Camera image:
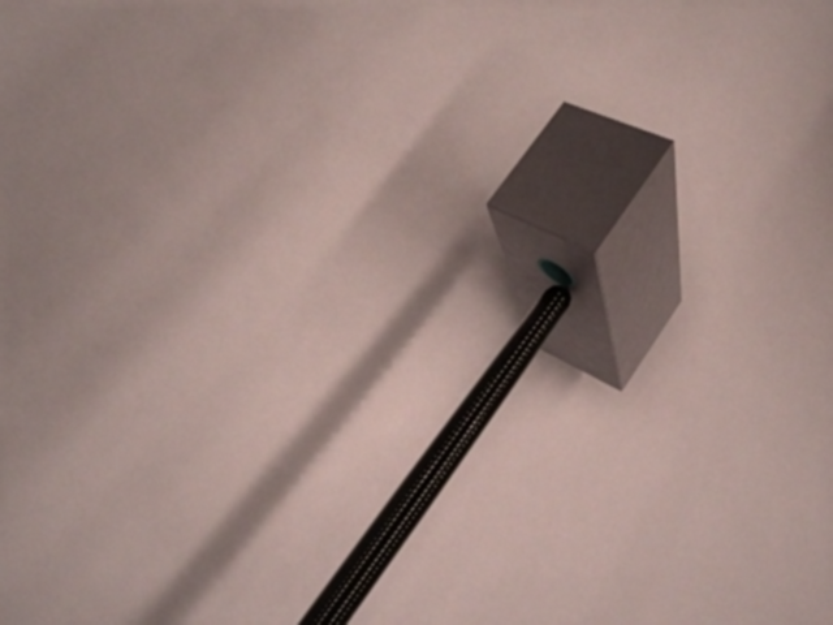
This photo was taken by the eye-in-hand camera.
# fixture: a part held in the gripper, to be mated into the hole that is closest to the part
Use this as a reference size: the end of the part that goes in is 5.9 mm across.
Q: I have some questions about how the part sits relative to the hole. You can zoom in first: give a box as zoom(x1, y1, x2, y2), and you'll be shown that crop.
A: zoom(470, 210, 640, 380)
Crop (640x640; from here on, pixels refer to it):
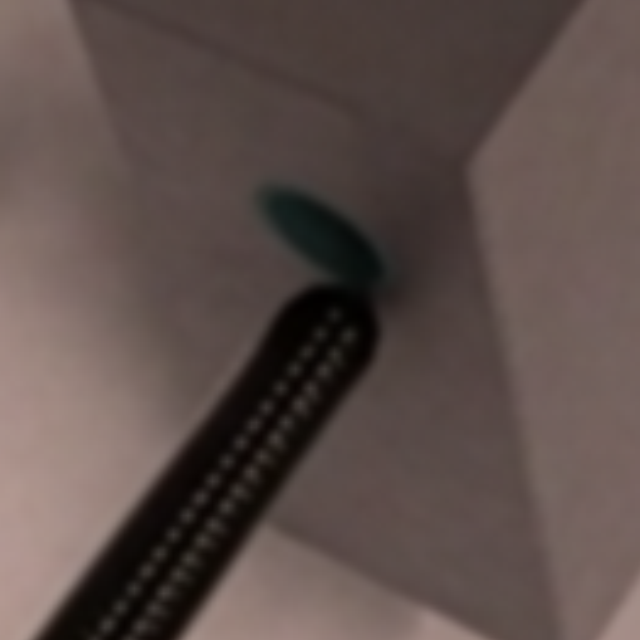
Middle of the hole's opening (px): (324, 237)
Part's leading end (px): (354, 296)
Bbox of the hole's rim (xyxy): [266, 192, 383, 281]
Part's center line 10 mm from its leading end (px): (252, 440)
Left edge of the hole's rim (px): (267, 198)

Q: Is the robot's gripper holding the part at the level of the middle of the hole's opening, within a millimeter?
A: Yes
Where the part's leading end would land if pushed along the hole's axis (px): (355, 295)

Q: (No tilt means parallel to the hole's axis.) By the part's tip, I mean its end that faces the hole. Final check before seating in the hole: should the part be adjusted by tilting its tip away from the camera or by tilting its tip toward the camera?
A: It should be adjusted by tilting its tip 4° toward the camera.

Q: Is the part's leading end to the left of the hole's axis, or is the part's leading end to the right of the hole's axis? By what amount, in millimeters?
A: 3.0 mm right

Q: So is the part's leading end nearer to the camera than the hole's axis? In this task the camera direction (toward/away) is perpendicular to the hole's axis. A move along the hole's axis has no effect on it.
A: No

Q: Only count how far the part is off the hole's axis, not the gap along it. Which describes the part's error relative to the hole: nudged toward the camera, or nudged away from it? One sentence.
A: It's nudged away from the camera.
